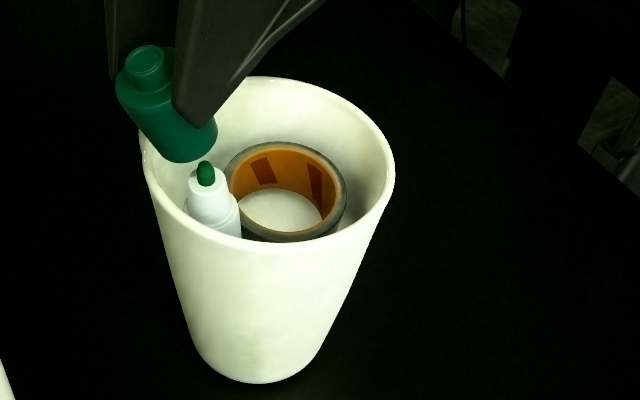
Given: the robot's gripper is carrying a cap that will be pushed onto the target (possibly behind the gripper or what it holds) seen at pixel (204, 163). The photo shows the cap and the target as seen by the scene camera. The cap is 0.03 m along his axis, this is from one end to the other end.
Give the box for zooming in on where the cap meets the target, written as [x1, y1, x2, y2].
[90, 40, 270, 220]
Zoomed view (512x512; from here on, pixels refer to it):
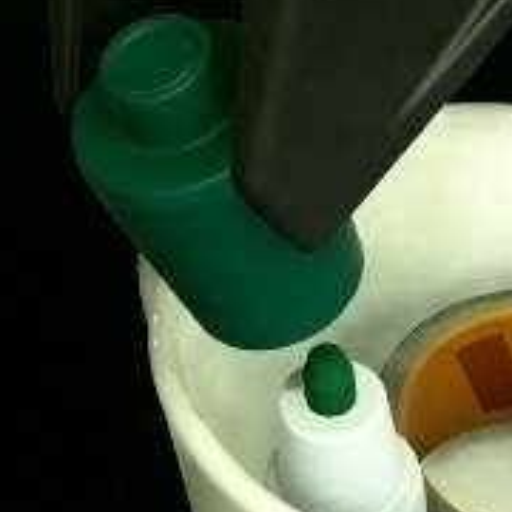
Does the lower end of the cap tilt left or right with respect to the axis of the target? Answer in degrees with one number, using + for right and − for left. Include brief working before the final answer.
Lower end at x=278, y=277
20 mm back along its center line: x=198, y=141
If it were straight, that would be at x=270, y=104
The difference has a component of 72.0 px left
At about 12.02 px/mm, that's 72.0 / 12.02 = 6.0 mm
Its upper end leans asin(6.0 / 20) = 17° that way, so its lower end points right
Answer: 17
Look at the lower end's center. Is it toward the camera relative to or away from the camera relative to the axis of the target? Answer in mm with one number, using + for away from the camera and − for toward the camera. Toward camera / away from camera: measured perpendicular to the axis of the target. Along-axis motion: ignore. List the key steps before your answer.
Lower end at x=278, y=277, target at x=326, y=352
Gap along the axis ≈ 10.6 mm
Pushed straight on, it lands at x=282, y=357
Its miss has a component of 3.8 px toward the camera
Scale that way ≈ 7.15 px/mm
Offset = 3.8 / 7.15 = 0.5 mm
Answer: -0.5
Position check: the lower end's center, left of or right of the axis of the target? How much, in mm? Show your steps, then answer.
Lower end at x=278, y=277, target at x=326, y=352
Gap along the axis ≈ 10.6 mm
Pushed straight on, it lands at x=282, y=357
Its miss has a component of 44.7 px left
Scale that way ≈ 10.32 px/mm
Offset = 44.7 / 10.32 = 4.3 mm
Answer: Left, 4.3 mm
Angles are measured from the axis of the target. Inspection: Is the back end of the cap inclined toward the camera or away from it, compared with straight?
The back end is inclined 11° toward the camera.
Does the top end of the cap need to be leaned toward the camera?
No
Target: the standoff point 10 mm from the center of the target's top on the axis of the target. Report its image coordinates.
x=325, y=277
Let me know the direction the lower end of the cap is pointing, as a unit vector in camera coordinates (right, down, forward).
[0.16, 0.49, 0.86]
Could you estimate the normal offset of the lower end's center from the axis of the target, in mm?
4.4 mm
